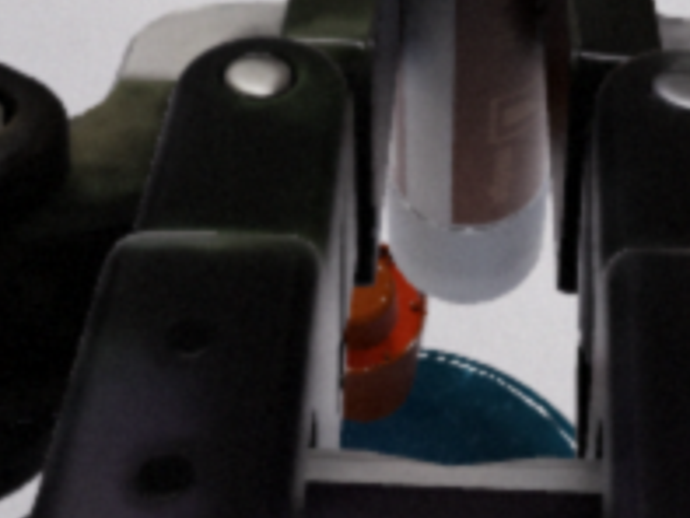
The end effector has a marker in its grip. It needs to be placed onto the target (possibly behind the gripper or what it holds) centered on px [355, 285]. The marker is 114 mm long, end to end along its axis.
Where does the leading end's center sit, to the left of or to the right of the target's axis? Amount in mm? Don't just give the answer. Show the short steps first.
Leading end at (465, 232), target at (355, 285)
Gap along the axis ≈ 30.7 mm
Pushed straight on, it lands at (465, 345)
Its miss has a component of 106.6 px to the right
Scale that way ≈ 7.7 px/mm
Offset = 106.6 / 7.7 = 13.8 mm
Answer: Right, 13.8 mm
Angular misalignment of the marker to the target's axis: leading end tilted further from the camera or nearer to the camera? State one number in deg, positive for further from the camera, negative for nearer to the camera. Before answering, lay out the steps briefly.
If it were straight, the marker would be seen about 27° from end-on
It's seen about 29° from end-on
Its back end leans 29 - 27 = 2° further from the camera, so its leading end points nearer to the camera
Answer: -2
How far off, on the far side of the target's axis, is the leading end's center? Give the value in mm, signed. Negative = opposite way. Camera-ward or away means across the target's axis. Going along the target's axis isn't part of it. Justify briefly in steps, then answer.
Leading end at (465, 232), target at (355, 285)
Gap along the axis ≈ 30.7 mm
Pushed straight on, it lands at (465, 345)
Its miss has a component of 68.2 px nearer to the camera
Scale that way ≈ 7.35 px/mm
Offset = 68.2 / 7.35 = 9.3 mm
Answer: -9.3
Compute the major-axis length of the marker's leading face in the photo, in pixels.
157 px
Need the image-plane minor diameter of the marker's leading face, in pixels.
142 px
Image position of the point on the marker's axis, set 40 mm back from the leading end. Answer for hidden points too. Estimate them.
(472, 29)
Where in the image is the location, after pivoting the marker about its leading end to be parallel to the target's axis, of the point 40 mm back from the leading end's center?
(465, 39)
